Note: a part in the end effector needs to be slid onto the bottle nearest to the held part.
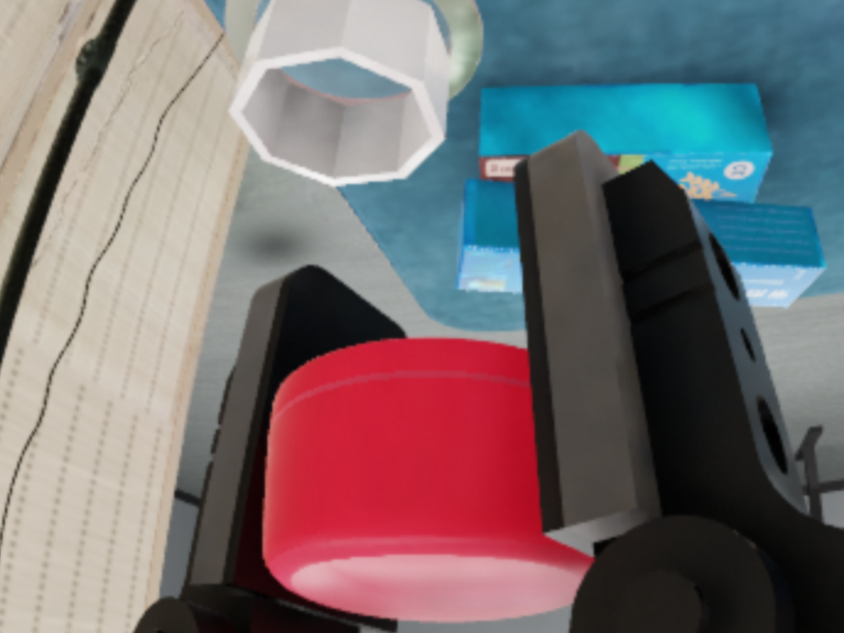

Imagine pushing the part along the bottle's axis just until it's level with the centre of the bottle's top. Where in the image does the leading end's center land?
(456, 131)
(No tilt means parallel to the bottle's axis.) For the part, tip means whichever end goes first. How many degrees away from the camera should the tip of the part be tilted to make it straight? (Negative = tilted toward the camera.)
-10°
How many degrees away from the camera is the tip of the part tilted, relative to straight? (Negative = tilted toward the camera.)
10°
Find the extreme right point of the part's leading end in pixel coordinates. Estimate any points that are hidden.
(601, 433)
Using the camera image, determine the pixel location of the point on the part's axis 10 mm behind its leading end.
(439, 527)
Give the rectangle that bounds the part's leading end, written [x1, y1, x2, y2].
[274, 335, 609, 485]
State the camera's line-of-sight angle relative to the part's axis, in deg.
64
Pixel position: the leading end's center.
(441, 424)
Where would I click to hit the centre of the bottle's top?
(335, 123)
